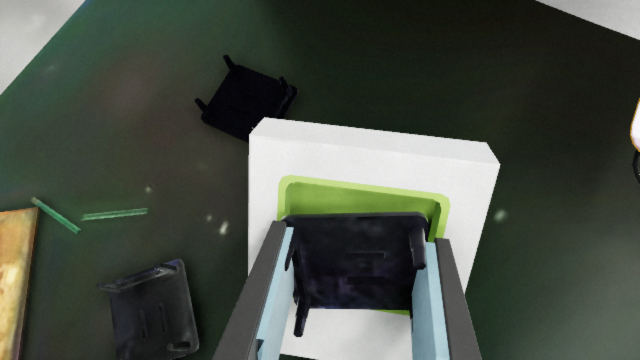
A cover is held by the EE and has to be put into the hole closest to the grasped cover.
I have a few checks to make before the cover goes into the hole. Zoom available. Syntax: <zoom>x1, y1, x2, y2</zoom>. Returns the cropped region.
<zoom>240, 100, 500, 360</zoom>
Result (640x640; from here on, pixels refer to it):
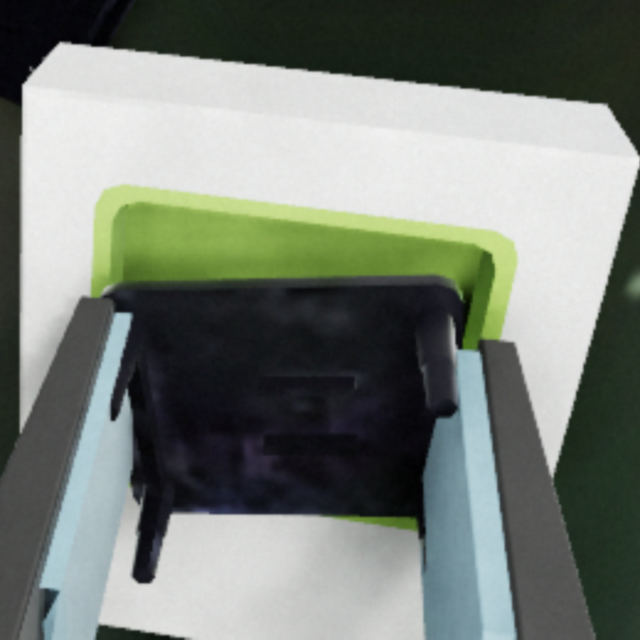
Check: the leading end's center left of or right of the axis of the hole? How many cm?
right, 0.1 cm
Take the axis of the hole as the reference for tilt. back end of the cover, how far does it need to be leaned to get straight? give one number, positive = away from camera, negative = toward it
-8°
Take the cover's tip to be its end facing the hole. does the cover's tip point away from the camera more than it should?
no
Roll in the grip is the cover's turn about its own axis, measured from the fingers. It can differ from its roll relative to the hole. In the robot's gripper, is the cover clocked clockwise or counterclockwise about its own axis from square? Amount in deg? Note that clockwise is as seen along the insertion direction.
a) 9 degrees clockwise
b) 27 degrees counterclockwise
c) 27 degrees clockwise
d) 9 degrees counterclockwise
d
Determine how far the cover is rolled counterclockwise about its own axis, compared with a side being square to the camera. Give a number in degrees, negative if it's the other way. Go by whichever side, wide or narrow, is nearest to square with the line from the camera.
7
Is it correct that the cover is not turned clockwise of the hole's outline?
Yes
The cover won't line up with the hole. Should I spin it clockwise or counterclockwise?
Spin it 10° clockwise.
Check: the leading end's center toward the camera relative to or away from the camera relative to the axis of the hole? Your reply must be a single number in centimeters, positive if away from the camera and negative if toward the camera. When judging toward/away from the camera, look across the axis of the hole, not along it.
0.1
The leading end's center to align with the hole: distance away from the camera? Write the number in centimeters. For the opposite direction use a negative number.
-0.1
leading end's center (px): [285, 396]
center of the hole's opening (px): [284, 368]
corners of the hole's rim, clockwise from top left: [112, 198], [501, 247], [439, 522], [99, 471]
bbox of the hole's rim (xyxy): [99, 198, 501, 522]
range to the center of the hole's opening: 14.5 cm
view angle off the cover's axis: 43 degrees
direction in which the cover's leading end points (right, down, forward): [0.11, -0.54, 0.84]
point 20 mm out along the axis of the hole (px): [274, 463]
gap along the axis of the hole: 0.5 cm
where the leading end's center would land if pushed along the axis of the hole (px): [288, 373]
